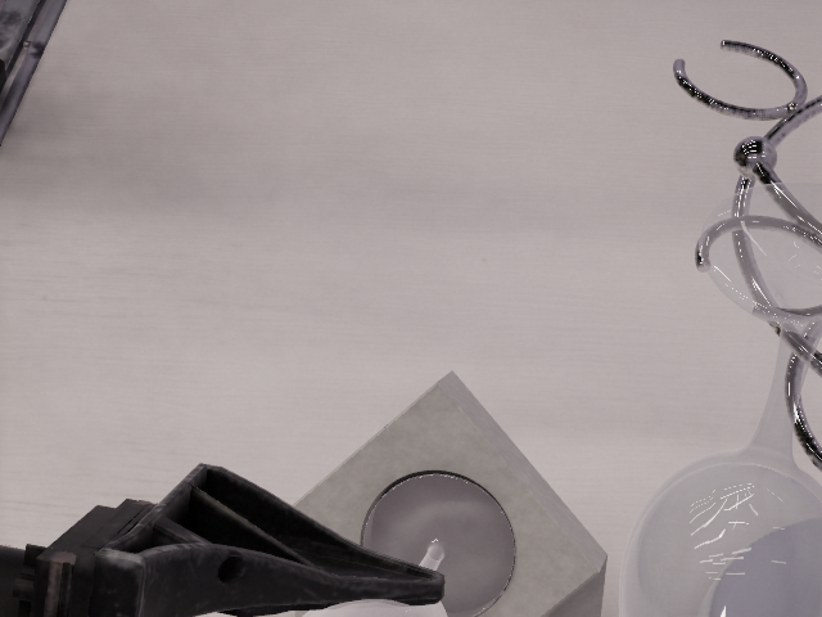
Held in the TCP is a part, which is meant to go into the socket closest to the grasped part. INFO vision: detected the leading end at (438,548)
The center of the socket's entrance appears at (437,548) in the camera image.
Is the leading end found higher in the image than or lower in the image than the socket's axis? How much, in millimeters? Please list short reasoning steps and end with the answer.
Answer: Leading end at (438,548), socket at (437,548)
Gap along the axis ≈ 3.3 mm
Pushed straight in, it lands at (440,546)
Its miss has a component of 1.8 px up in the image
Scale that way ≈ 2.63 px/mm
Offset = 1.8 / 2.63 = 0.7 mm
So: Higher, 0.7 mm
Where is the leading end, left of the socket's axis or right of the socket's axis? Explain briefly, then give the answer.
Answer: Leading end at (438,548), socket at (437,548)
Gap along the axis ≈ 3.3 mm
Pushed straight in, it lands at (440,546)
Its miss has a component of 3.2 px right
Scale that way ≈ 2.63 px/mm
Offset = 3.2 / 2.63 = 1.2 mm
So: Right
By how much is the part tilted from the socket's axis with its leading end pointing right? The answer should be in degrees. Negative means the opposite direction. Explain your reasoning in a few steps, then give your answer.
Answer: Leading end at (438,548)
50 mm back along its center line: (419,582)
If it were straight, that would be at (410,582)
The difference has a component of 9.5 px right
At about 2.84 px/mm, that's 9.5 / 2.84 = 3.3 mm
Its tail end leans asin(3.3 / 50) = 4° that way, so its leading end points left
So: -4
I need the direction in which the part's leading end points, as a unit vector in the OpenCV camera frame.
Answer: [0.14, -0.11, 0.98]
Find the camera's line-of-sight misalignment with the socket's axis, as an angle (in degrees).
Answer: 18°
